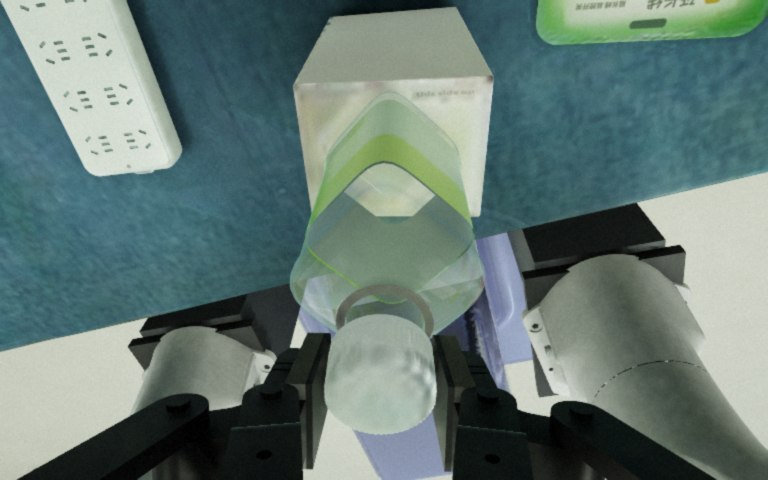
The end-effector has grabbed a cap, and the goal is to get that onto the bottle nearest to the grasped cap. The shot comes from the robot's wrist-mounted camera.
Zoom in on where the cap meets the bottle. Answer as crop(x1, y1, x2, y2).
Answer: crop(290, 230, 480, 420)
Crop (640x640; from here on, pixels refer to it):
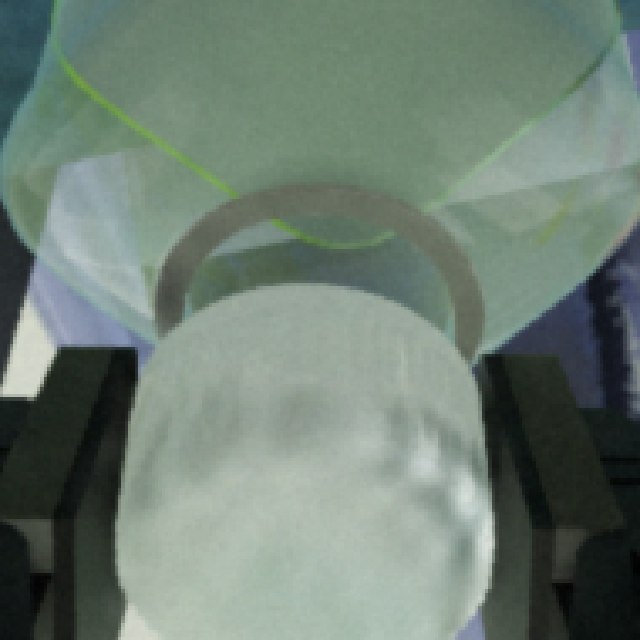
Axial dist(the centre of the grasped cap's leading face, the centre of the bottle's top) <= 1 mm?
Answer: No
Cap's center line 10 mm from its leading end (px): [305, 500]
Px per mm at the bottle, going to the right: 10.4
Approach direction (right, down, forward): [0.03, -0.55, 0.84]
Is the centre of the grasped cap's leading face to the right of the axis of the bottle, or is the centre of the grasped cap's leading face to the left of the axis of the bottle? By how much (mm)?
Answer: Left, 1 mm
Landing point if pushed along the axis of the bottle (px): [311, 333]
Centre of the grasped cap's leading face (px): [307, 419]
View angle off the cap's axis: 43°
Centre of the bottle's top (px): [318, 320]
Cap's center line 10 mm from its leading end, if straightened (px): [302, 505]
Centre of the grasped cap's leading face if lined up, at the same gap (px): [314, 406]
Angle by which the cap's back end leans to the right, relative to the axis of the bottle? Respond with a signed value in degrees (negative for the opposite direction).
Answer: 1
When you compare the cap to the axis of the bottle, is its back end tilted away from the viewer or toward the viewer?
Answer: Toward
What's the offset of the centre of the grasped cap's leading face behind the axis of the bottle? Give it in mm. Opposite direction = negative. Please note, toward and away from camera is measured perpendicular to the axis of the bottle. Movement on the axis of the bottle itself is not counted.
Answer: 2
